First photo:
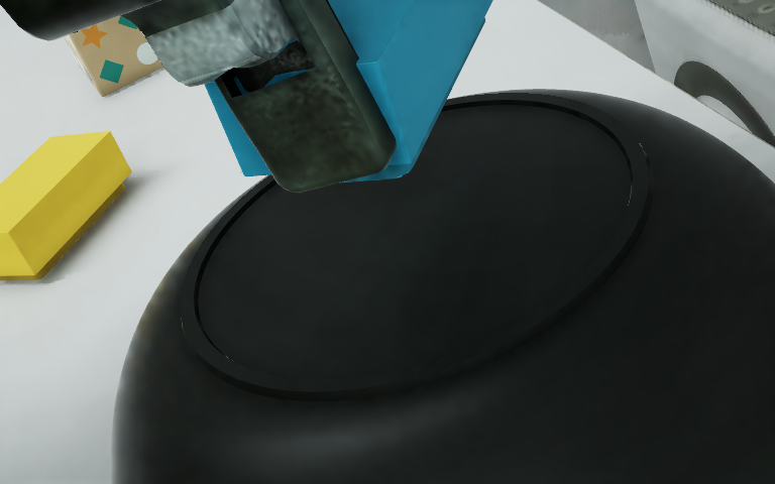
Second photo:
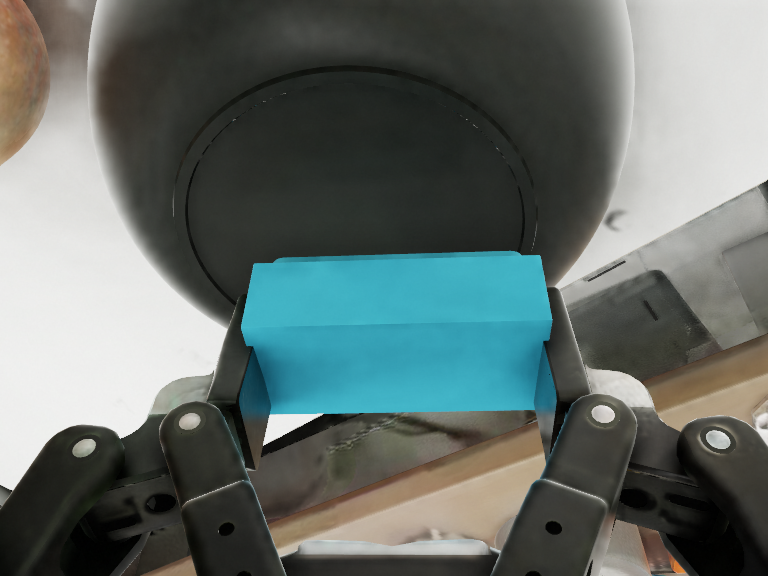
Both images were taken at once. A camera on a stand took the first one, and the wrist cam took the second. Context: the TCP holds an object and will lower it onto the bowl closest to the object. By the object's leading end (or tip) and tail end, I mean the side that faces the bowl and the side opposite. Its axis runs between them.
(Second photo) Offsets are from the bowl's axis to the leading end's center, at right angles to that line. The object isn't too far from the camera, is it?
No, it isn't.
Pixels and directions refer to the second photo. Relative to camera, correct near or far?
Far
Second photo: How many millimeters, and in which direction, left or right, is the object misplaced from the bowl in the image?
11 mm, right
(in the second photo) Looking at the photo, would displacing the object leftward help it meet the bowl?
Yes
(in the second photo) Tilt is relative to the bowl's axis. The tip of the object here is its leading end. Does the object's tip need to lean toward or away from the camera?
It needs to lean away from the camera.
